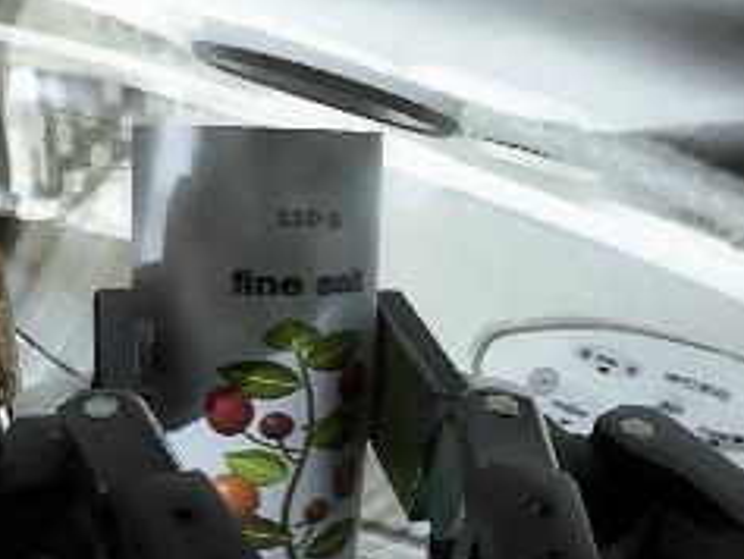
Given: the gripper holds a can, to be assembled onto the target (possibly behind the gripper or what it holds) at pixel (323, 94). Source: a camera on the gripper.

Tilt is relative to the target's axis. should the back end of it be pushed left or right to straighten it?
left
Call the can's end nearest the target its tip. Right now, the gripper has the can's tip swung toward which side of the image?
Left
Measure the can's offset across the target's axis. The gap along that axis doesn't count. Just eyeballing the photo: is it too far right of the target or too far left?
It's too far left.
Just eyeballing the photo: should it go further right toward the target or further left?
It should go further right.
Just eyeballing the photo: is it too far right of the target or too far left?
It's too far left.
